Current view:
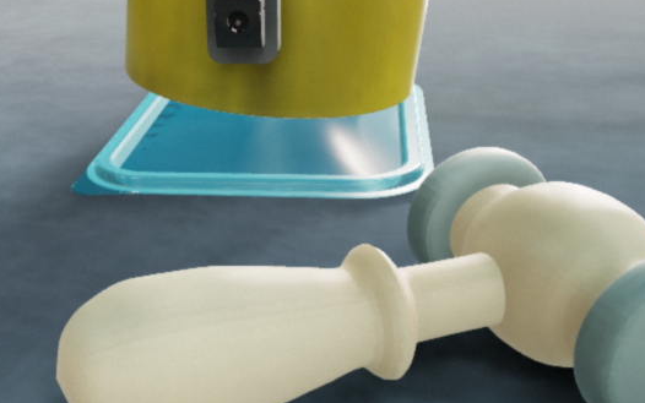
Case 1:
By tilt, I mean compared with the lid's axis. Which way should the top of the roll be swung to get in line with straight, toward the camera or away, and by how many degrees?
Away from the camera, 2°

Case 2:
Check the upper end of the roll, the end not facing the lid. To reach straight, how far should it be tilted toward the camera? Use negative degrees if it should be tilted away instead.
-2°

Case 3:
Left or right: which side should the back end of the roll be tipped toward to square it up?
Left

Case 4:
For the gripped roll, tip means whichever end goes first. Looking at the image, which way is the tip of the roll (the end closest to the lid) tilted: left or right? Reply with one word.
left
